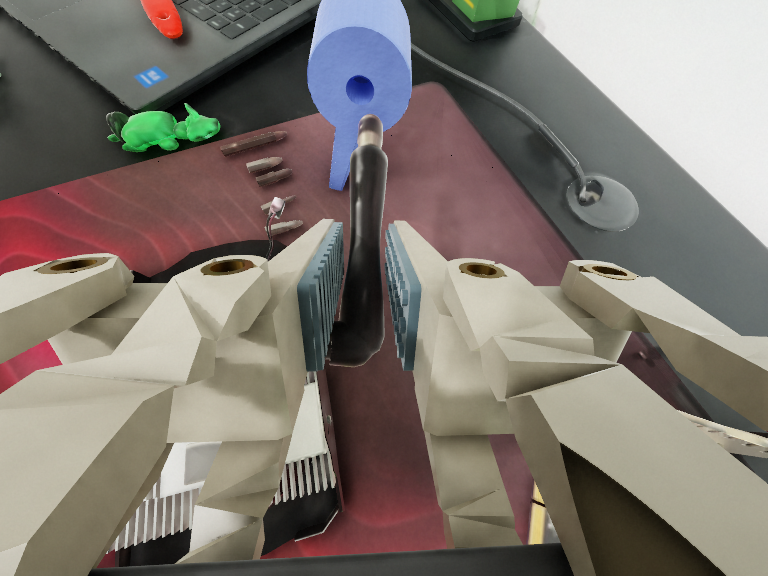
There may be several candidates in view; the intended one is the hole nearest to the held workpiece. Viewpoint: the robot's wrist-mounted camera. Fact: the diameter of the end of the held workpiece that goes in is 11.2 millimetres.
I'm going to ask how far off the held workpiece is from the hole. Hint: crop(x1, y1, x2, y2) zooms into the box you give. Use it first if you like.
crop(300, 30, 460, 190)
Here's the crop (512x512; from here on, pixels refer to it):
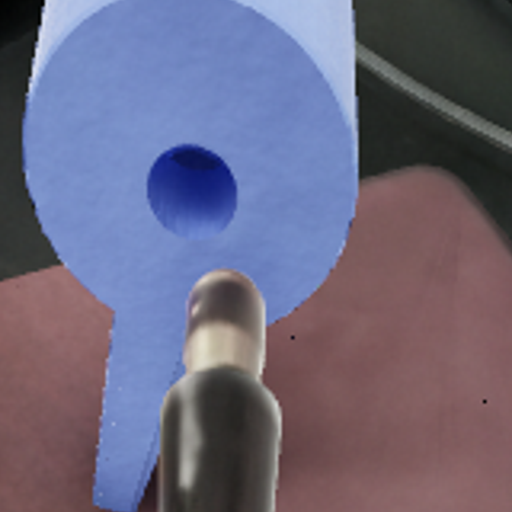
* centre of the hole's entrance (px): (192, 194)
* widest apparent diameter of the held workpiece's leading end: 74 px
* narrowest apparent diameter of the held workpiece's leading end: 68 px
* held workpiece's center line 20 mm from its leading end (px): (220, 401)
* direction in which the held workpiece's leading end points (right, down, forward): [0.02, -0.93, 0.38]
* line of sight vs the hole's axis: 33°

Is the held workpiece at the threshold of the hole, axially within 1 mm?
no
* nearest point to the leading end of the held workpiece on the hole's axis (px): (184, 306)
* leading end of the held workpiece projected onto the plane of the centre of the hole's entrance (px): (231, 186)

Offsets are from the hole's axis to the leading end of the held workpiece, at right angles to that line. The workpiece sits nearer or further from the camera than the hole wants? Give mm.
Nearer, 2.0 mm.

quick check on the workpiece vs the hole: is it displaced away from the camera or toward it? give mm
toward the camera, 2.0 mm

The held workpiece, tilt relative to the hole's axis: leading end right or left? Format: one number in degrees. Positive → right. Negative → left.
1

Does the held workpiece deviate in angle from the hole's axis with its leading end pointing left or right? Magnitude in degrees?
1° right

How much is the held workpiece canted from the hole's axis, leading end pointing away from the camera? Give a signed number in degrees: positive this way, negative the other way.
1

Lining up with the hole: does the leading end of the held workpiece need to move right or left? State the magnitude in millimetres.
6.0 mm left
